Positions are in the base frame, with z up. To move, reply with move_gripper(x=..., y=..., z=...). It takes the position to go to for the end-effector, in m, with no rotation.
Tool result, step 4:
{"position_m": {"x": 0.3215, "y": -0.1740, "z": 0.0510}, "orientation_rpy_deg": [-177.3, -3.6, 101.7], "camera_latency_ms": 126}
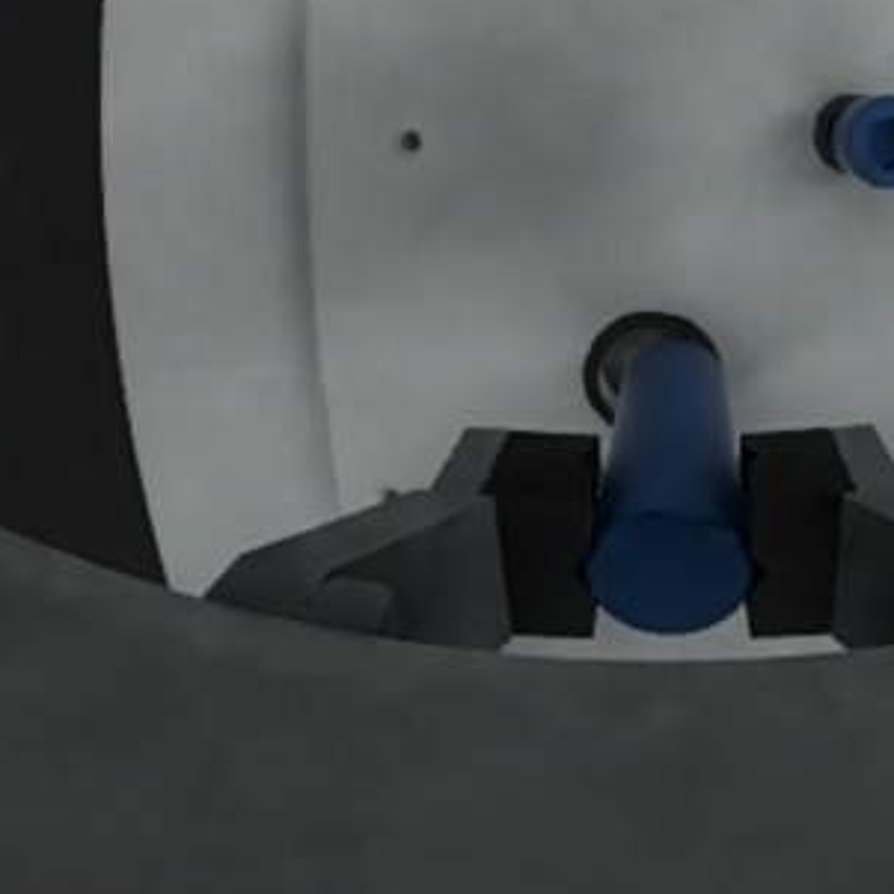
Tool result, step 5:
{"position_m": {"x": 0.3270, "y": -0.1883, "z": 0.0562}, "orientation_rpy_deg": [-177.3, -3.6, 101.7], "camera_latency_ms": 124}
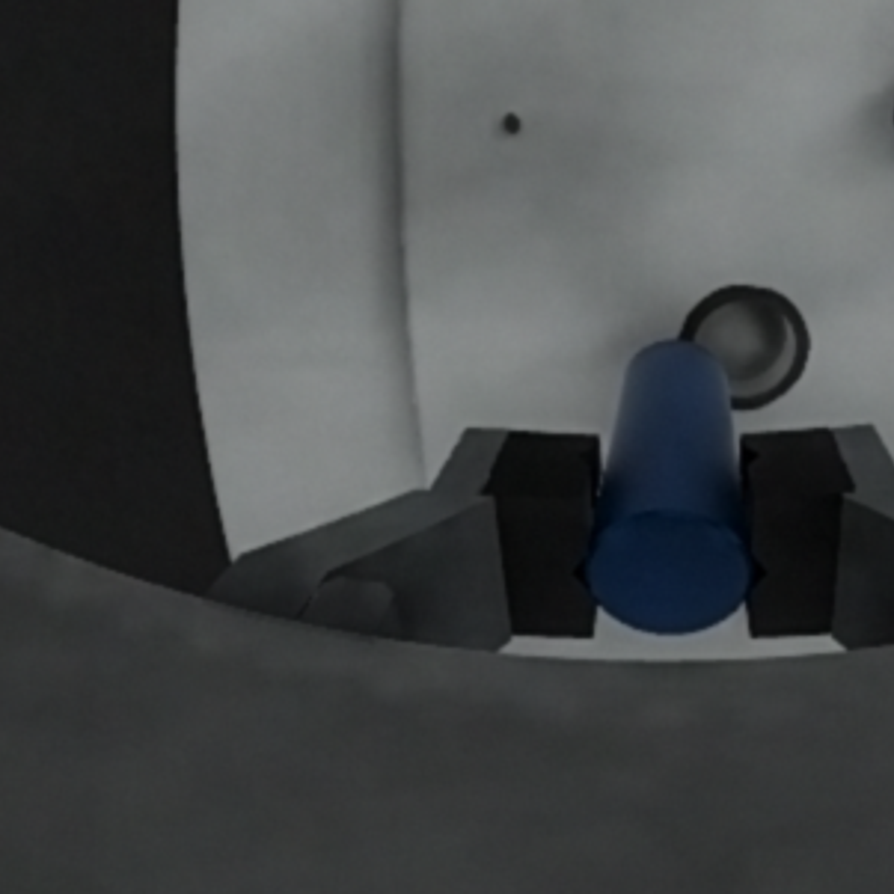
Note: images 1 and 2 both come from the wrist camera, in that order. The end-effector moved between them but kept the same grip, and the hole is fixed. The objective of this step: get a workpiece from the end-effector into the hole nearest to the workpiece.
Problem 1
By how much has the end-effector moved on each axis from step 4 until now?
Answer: {"x": 0.0055, "y": -0.0143, "z": 0.0052}

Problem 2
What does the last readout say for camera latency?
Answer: 124 ms
